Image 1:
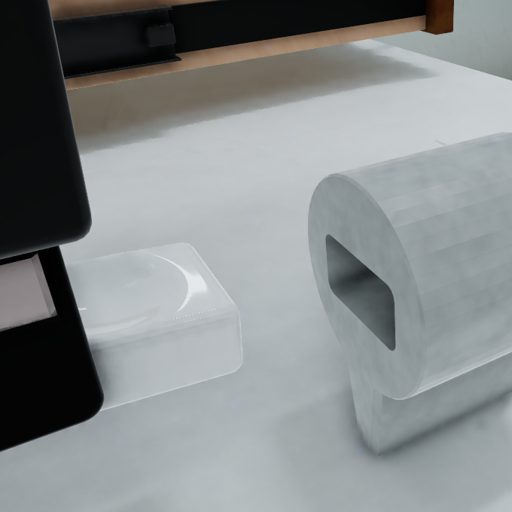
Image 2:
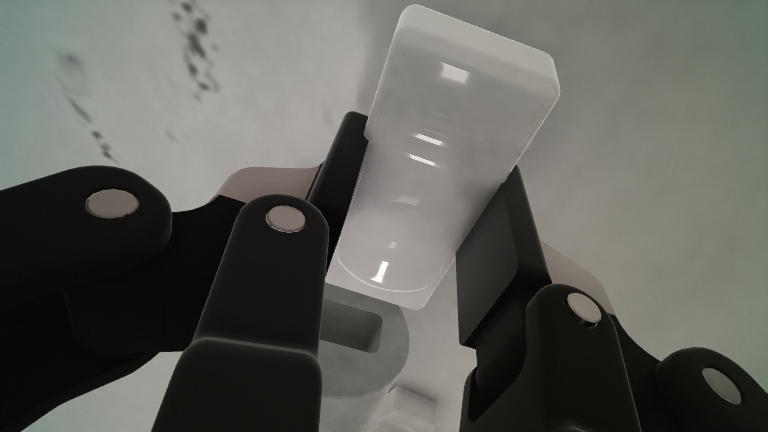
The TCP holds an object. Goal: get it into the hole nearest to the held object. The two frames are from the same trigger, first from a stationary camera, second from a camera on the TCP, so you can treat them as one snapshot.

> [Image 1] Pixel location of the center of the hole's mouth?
[358, 289]
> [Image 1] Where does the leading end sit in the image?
[218, 301]
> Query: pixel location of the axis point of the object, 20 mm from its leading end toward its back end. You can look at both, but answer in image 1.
[113, 325]
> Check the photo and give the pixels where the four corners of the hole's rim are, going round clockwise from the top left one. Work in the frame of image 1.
[324, 229], [394, 291], [395, 355], [329, 288]
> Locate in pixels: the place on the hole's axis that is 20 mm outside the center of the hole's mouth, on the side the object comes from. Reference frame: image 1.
[274, 318]
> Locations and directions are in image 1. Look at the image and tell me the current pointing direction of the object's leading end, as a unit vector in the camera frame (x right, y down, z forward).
[0.83, -0.20, 0.52]
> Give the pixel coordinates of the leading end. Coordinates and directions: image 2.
[373, 278]
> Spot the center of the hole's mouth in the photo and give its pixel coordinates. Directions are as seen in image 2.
[337, 322]
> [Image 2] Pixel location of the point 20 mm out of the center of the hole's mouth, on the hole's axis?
[353, 283]
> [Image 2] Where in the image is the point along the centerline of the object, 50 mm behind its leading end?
[439, 136]
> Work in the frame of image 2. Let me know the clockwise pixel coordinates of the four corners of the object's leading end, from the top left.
[331, 244], [424, 275], [420, 315], [317, 283]
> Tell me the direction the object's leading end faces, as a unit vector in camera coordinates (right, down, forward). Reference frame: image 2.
[-0.28, 0.68, 0.68]
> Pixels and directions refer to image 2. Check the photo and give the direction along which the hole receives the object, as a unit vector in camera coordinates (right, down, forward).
[-0.31, 0.75, 0.59]
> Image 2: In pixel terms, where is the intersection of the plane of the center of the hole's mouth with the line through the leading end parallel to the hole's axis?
[346, 339]
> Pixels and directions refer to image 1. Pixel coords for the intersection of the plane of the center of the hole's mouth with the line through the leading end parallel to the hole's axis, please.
[348, 260]
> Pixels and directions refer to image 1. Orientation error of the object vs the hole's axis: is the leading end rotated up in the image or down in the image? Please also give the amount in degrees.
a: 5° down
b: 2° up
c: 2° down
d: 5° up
a
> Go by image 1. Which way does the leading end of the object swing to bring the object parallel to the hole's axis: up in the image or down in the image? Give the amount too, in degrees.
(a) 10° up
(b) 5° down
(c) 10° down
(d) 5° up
d
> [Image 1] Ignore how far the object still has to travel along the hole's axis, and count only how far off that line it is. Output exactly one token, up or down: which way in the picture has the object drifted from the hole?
up
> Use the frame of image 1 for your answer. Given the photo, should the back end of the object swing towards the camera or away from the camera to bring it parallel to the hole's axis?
Away
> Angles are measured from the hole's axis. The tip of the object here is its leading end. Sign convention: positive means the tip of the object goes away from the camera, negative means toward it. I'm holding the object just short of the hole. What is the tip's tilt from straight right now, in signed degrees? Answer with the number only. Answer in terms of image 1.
5
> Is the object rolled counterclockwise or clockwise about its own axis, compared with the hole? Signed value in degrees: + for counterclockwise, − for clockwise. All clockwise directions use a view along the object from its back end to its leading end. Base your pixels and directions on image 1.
-2
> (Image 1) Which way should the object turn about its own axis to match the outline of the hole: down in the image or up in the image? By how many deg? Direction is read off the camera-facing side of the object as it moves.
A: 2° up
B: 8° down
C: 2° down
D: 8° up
A
